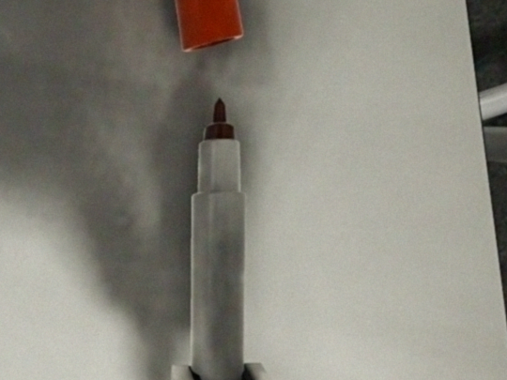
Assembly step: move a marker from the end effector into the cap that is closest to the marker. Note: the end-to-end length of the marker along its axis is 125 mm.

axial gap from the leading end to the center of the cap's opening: 13.5 mm
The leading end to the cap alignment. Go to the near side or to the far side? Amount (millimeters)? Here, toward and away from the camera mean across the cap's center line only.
Hard to tell from this view: probably between 2.0 mm to the near side and 13.0 mm to the far side. I'd look again from closer, or from another side.
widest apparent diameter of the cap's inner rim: 46 px
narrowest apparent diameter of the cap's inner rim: 3 px
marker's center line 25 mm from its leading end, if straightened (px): (234, 188)
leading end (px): (219, 97)
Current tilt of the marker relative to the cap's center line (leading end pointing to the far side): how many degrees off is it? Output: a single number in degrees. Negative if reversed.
15.2
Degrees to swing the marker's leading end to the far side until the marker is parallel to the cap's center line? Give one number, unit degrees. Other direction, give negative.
-15.2
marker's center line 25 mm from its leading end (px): (218, 190)
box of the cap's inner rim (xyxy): [190, 37, 235, 49]
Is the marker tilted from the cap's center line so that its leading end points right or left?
right
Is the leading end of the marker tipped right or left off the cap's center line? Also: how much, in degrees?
right, 9.8 degrees
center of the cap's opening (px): (212, 43)
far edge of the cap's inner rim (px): (213, 45)
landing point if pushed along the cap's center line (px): (210, 43)
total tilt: 18.1 degrees
